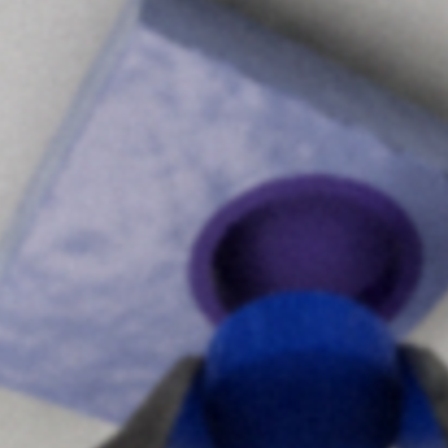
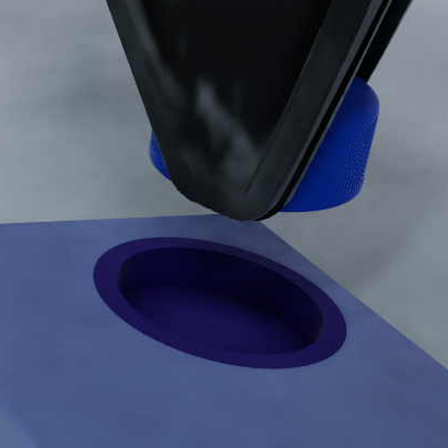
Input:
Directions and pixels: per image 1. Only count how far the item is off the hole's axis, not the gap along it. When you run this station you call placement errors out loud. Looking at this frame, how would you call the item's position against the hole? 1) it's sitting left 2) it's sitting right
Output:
1
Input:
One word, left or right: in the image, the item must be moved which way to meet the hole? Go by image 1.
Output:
right
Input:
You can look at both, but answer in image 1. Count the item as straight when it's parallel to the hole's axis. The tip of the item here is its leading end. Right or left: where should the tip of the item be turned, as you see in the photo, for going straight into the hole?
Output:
left
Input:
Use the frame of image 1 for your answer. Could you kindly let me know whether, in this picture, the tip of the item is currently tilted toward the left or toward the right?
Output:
The tip is tilted toward the right.
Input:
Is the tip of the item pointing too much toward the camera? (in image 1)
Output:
No
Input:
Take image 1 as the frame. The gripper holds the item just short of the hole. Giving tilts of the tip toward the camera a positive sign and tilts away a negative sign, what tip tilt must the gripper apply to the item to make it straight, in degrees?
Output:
+4°
